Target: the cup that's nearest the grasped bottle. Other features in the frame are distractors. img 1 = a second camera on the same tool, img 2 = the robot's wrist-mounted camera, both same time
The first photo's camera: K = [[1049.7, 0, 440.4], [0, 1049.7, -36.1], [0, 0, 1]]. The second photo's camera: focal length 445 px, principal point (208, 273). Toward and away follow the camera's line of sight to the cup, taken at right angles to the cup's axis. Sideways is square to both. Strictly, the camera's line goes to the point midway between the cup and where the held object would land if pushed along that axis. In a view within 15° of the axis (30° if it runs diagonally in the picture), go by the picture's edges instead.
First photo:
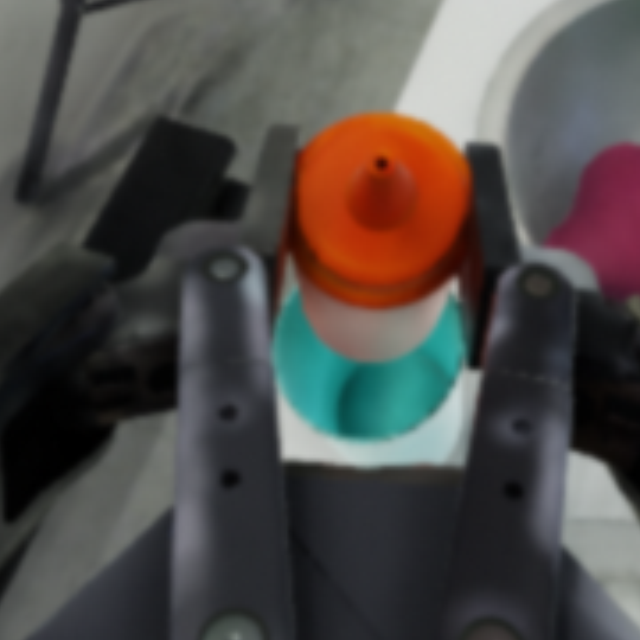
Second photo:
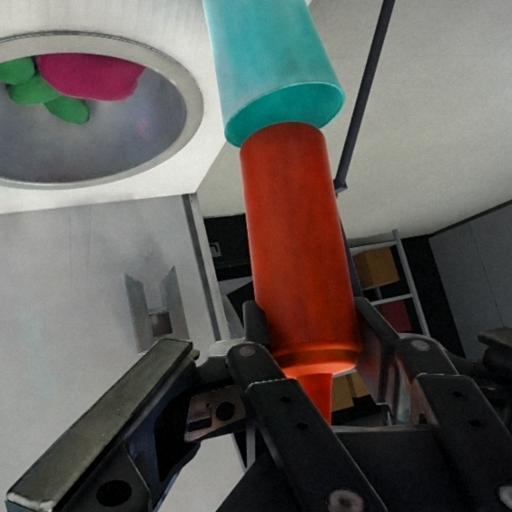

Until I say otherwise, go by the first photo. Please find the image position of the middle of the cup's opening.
(368, 339)

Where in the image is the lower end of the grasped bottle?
(373, 288)

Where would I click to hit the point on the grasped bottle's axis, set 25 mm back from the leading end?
(375, 269)

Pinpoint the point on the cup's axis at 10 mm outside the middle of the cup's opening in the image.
(363, 325)

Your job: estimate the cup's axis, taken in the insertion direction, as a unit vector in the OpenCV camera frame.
[0.07, 0.61, 0.79]

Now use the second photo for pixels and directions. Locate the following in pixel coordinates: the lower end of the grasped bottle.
(281, 148)

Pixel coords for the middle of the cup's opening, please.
(283, 120)

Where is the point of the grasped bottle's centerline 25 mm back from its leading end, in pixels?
(289, 200)

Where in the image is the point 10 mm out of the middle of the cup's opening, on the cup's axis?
(290, 142)

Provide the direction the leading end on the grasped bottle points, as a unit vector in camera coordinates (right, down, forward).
[-0.06, -0.93, 0.35]

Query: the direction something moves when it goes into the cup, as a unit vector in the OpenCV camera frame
[-0.22, -0.96, 0.17]

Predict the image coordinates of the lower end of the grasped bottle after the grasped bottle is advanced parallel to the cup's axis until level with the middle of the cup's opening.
(277, 133)

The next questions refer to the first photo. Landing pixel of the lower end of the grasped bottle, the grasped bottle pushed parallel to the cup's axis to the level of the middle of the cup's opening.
(376, 297)

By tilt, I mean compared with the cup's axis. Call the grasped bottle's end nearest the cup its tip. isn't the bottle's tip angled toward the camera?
no

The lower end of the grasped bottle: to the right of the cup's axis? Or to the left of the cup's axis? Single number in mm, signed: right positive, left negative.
5.4

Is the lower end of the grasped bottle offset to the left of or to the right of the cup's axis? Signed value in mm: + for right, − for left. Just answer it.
5.4

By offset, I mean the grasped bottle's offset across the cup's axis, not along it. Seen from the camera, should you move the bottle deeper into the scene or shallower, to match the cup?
Shallower

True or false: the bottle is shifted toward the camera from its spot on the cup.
False

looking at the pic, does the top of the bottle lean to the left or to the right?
right

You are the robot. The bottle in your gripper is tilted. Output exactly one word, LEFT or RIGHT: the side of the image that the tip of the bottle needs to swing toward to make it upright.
RIGHT

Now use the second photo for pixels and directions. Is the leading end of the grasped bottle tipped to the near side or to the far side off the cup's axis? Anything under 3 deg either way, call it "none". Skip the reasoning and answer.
Far side

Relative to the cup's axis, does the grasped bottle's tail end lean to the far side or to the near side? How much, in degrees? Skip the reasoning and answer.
13 deg to the near side

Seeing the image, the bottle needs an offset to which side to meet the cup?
The right

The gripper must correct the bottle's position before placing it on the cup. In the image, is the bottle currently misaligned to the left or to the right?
To the left

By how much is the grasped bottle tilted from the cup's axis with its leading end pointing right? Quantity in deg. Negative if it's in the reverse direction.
6

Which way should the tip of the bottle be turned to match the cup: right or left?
Left
